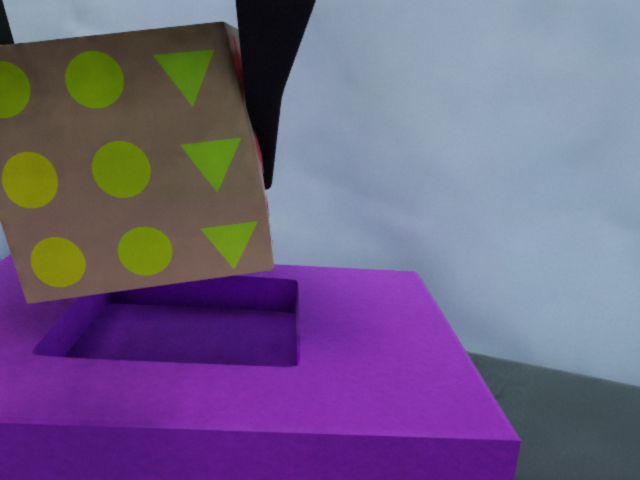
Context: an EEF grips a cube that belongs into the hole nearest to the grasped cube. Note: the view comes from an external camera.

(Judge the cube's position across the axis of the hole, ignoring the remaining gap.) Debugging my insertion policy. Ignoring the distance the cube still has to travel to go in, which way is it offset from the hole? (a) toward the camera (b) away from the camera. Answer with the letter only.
b
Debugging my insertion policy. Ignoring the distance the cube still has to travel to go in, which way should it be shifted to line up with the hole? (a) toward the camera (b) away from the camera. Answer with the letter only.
a
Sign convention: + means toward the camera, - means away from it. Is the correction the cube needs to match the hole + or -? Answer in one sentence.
The correction is +.
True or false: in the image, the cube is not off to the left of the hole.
False
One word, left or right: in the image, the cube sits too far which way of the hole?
left
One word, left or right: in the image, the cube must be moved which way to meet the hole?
right
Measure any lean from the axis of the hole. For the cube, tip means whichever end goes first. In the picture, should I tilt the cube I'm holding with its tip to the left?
Yes
